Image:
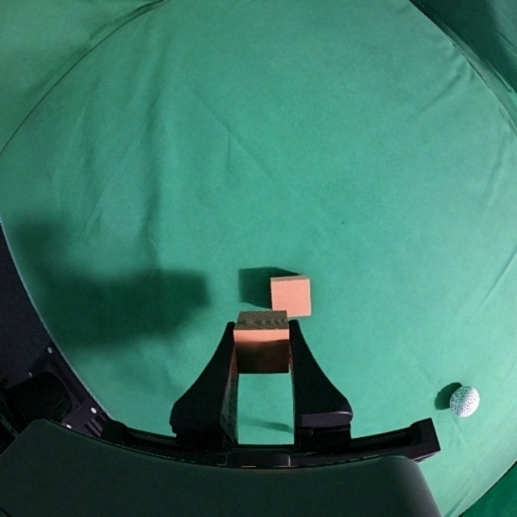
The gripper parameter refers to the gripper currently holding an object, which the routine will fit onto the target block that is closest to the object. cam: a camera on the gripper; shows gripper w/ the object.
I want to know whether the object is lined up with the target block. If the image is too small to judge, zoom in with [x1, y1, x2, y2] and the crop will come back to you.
[200, 230, 340, 370]
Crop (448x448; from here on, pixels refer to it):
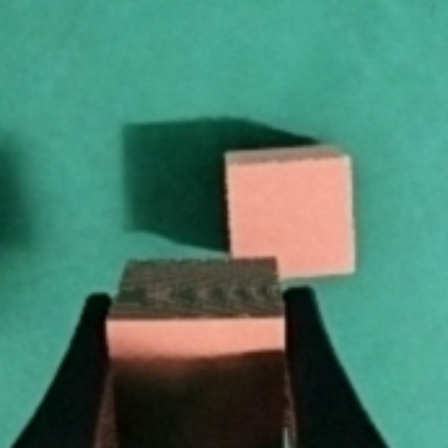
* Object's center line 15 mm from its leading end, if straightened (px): x=202, y=347
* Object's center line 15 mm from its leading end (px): x=201, y=356
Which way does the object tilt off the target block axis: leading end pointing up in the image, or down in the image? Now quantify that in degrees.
7° up
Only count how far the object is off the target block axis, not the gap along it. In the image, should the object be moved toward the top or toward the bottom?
Top
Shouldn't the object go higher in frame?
Yes
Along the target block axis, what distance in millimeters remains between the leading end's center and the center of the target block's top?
Unclear from nearly end-on: probably 19 to 40 mm. A look from the side would help.
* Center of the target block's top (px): x=291, y=220
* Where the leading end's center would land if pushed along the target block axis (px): x=206, y=281
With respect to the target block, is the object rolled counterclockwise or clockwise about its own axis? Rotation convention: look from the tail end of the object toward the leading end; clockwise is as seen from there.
Clockwise
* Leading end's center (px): x=204, y=323
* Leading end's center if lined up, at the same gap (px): x=305, y=251
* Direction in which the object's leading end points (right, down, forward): [0.06, -0.16, 0.99]
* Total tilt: 7°
